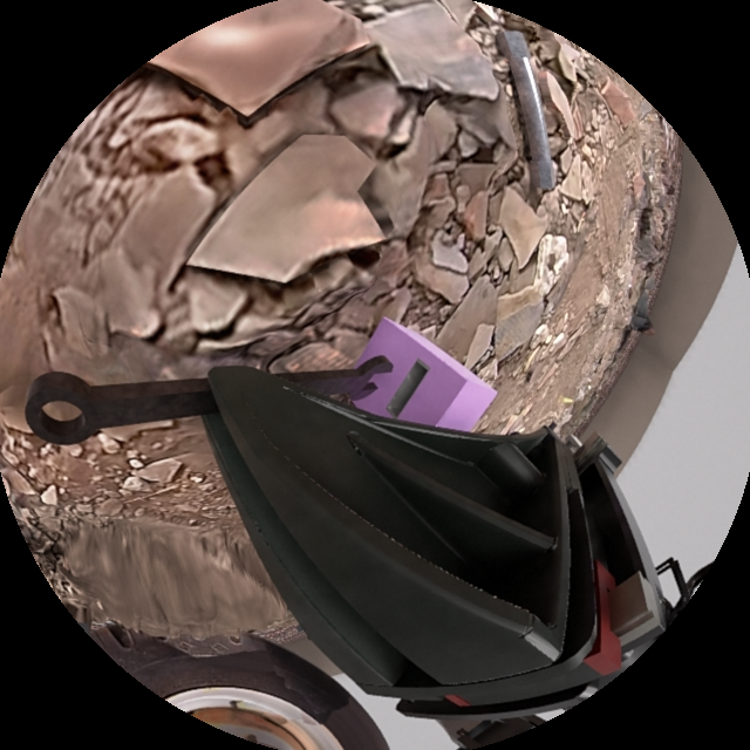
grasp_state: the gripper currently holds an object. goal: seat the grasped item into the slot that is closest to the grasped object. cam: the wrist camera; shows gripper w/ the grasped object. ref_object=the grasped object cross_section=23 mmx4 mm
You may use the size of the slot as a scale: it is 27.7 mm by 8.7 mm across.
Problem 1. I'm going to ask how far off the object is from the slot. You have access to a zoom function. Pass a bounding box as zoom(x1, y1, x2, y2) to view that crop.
zoom(230, 240, 470, 480)
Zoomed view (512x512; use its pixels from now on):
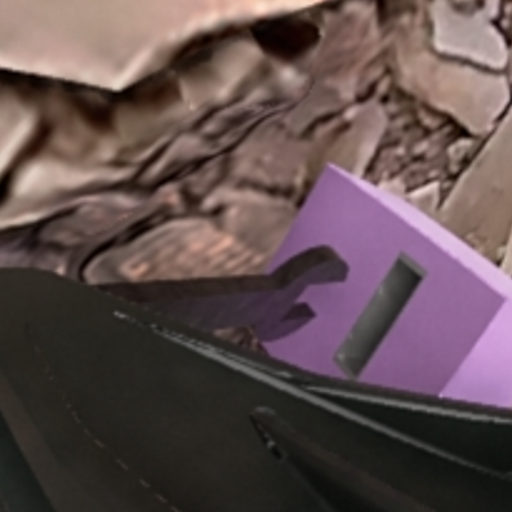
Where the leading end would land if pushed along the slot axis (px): (371,304)

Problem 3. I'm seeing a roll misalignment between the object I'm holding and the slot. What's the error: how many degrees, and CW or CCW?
11° CW

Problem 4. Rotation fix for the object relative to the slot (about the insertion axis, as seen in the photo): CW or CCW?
CCW
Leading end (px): (325,292)
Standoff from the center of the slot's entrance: 15.2 mm
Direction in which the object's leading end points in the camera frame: [0.56, -0.05, 0.83]

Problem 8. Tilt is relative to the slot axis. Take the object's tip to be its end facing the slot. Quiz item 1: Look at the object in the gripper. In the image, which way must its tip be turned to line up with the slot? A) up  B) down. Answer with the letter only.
B

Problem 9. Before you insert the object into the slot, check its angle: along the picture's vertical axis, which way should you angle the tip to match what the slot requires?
Down
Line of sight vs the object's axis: 33 degrees
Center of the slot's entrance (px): (377,318)

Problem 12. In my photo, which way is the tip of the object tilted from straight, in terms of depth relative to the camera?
Away from the camera
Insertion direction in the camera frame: [0.71, 0.19, 0.68]
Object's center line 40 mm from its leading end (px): (186,307)

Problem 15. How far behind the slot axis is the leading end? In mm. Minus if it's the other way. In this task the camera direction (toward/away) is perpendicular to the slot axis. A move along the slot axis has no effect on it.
3.0

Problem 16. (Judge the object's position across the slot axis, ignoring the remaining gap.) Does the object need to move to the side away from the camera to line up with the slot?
No

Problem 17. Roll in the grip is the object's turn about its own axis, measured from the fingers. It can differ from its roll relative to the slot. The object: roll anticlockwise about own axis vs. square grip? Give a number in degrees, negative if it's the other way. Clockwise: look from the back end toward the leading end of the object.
-5
